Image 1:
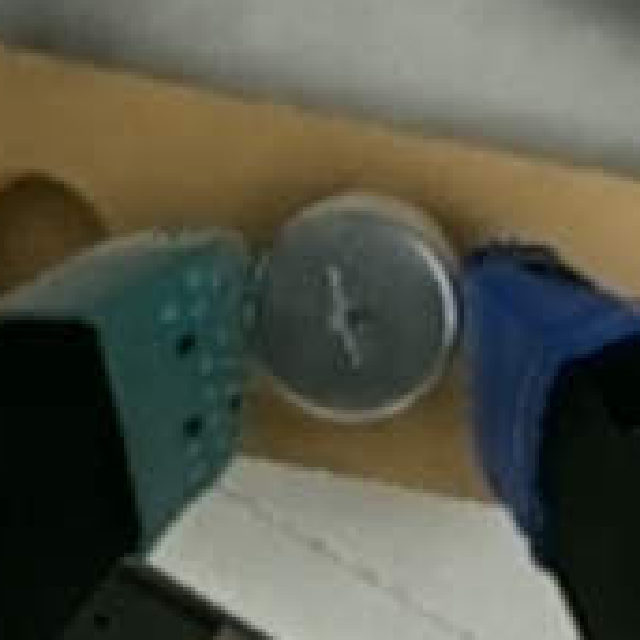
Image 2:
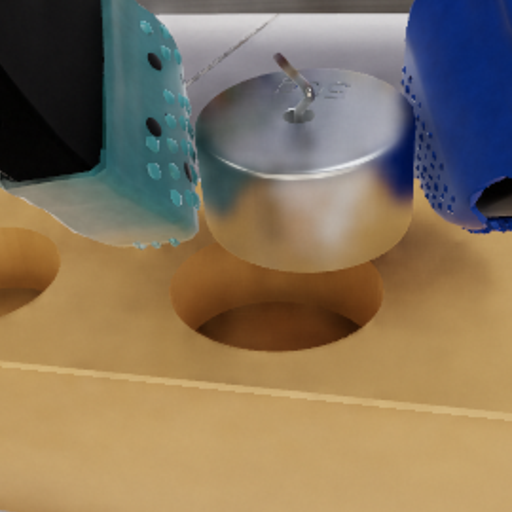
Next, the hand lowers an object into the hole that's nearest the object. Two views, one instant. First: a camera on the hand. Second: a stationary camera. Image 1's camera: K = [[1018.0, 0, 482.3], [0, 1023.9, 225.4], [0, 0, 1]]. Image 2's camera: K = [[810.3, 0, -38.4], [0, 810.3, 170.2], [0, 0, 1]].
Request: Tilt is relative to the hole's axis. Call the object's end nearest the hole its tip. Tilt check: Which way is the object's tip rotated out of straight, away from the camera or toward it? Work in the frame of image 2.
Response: The tip is rotated 6° away from the camera.

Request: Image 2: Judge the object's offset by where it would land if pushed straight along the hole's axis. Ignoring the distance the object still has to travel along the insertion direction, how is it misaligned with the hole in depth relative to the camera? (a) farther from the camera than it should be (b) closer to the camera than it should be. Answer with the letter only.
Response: a

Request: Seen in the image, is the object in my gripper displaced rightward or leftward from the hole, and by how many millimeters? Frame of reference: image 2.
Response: Rightward, 4.7 mm
